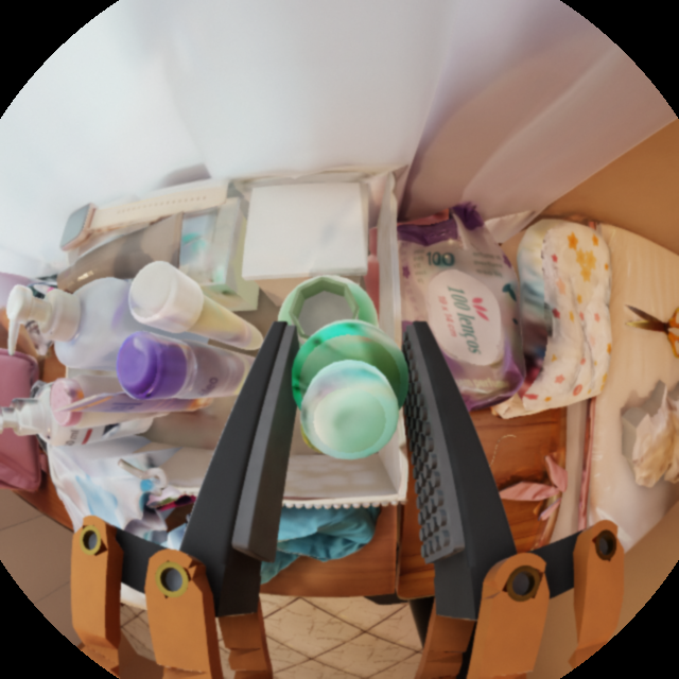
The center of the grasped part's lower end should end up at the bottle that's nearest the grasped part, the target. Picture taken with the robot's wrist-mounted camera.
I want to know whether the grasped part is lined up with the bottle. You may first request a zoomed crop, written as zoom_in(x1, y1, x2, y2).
zoom_in(200, 240, 480, 520)
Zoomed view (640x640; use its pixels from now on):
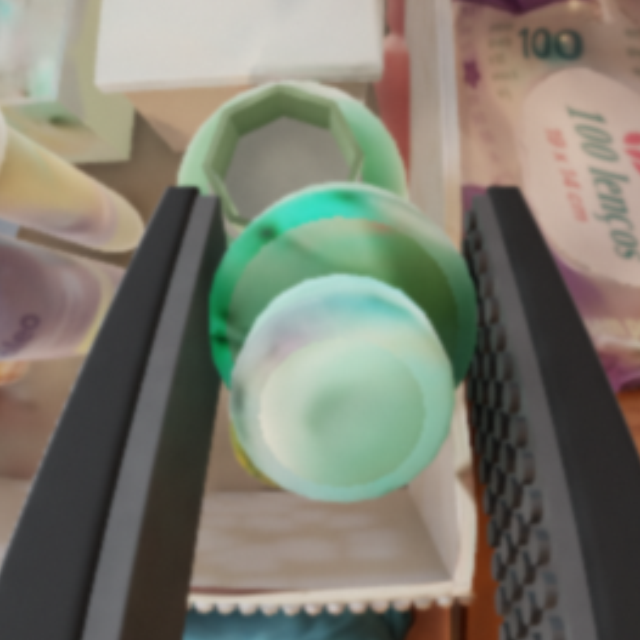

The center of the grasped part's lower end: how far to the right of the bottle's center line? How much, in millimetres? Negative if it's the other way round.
10

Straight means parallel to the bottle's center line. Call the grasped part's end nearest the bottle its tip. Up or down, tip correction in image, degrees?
Down 15°

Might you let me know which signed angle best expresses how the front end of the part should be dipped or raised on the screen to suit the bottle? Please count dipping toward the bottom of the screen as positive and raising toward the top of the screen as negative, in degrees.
+15°

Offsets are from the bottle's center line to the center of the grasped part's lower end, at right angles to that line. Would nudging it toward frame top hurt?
No

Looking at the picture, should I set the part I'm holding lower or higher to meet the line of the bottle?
higher

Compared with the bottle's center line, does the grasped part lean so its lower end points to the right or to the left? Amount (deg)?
Right, 1°

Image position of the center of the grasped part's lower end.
(342, 296)

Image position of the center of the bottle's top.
(283, 159)

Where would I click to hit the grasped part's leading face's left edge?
(228, 295)

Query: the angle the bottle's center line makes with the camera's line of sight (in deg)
15°

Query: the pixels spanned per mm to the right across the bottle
5.8

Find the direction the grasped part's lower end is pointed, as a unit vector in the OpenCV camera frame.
[0.04, -0.13, 0.99]

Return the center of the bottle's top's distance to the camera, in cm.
11.1 cm

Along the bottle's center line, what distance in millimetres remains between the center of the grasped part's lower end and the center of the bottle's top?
Can't tell exactly from nearly end-on: roughly 7 to 19 mm. A look from the side would settle it.

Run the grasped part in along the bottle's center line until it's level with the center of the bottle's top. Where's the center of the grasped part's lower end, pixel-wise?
(340, 299)

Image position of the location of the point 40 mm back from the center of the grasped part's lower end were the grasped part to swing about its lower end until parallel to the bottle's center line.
(354, 281)
